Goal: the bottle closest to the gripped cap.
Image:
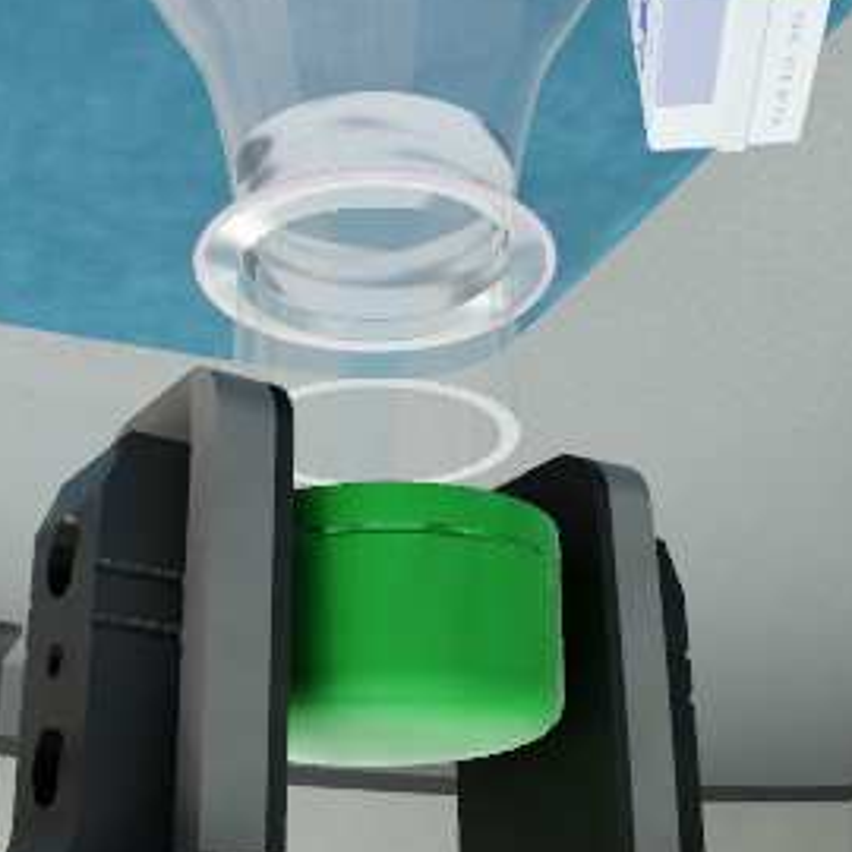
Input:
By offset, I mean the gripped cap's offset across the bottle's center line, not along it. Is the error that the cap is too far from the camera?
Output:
Yes
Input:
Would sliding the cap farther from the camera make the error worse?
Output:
Yes
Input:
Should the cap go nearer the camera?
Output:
Yes
